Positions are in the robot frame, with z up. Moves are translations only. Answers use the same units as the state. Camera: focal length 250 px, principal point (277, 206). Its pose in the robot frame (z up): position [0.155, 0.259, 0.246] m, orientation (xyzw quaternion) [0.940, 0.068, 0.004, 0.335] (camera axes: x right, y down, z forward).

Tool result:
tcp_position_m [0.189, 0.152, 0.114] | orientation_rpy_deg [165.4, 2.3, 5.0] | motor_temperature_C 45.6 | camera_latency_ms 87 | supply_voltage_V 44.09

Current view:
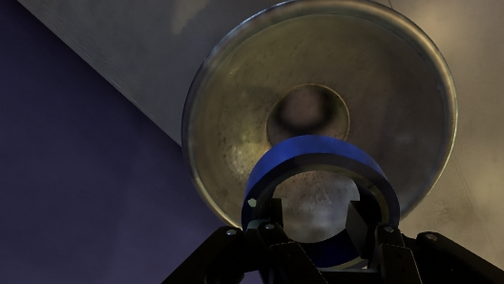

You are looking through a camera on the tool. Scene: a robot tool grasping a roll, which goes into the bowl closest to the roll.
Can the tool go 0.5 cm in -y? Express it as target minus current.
[0.000, -0.005, 0.000]
